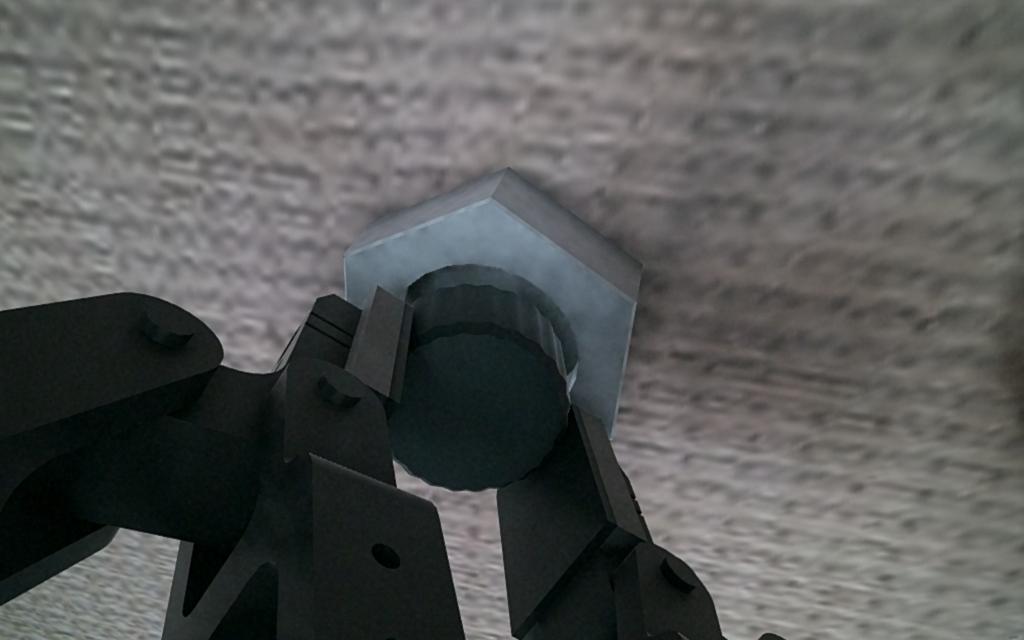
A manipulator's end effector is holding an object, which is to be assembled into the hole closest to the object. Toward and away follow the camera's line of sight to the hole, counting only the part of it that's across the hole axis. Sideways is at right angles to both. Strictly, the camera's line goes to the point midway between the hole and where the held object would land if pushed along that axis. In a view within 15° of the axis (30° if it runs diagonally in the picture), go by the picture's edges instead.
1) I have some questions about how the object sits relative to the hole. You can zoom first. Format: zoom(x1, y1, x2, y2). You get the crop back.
zoom(270, 170, 640, 540)
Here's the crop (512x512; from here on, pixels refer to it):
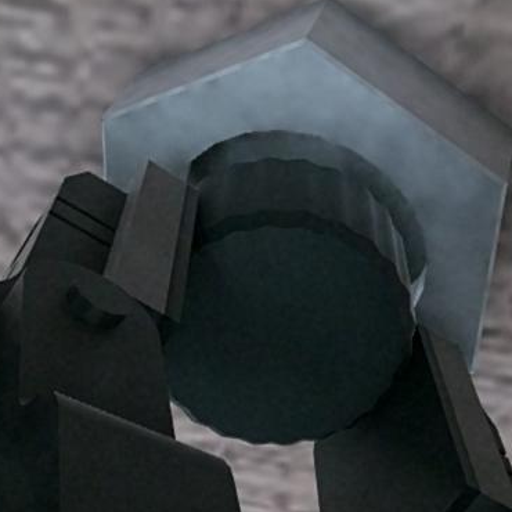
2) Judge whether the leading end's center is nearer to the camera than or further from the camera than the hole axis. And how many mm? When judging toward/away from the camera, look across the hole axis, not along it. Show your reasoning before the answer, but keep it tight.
Leading end at [279, 275], hole at [292, 250]
Gap along the axis ≈ 6.3 mm
Pushed straight in, it lands at [291, 247]
Its miss has a component of 2.7 px nearer to the camera
Scale that way ≈ 6.3 px/mm
Offset = 2.7 / 6.3 = 0.4 mm
Answer: nearer, 0.4 mm
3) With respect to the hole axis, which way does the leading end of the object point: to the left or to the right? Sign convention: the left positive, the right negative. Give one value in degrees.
+11
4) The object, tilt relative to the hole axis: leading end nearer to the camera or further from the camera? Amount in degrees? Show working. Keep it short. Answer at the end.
Leading end at [279, 275]
10 mm back along its center line: [278, 316]
If it were straight, that would be at [257, 323]
The difference has a component of 12.7 px nearer to the camera
At about 6.67 px/mm, that's 12.7 / 6.67 = 1.9 mm
Its back end leans asin(1.9 / 10) = 11° that way, so its leading end points further from the camera
Answer: further, 11°
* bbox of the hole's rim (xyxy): [163, 129, 427, 358]
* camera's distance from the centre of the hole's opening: 14.5 cm
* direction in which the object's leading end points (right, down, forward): [-0.04, -0.42, 0.91]
